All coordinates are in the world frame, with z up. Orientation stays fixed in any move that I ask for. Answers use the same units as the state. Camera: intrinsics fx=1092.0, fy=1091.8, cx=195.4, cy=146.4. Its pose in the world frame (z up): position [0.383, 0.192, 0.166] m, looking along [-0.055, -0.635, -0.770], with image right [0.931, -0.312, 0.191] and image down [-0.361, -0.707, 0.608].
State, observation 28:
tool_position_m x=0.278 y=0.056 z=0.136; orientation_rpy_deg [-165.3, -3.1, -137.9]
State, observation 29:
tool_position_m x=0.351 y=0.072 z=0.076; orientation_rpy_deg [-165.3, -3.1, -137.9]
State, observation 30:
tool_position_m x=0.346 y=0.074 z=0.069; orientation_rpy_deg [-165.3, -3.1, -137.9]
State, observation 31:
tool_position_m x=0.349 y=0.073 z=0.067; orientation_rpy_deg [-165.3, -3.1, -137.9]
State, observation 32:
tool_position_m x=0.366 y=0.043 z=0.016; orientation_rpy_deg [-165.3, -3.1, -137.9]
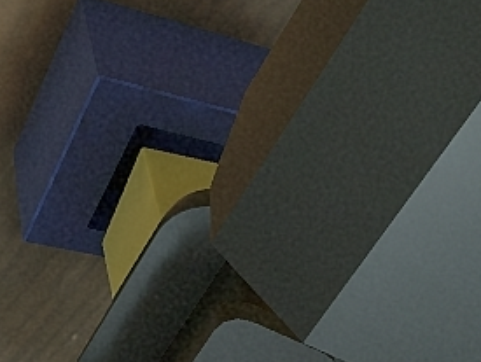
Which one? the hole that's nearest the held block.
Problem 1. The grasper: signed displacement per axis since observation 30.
x=0.020 y=-0.031 z=-0.053
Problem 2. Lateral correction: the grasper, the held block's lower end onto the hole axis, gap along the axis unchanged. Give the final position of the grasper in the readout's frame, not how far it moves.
x=0.366 y=0.043 z=0.016
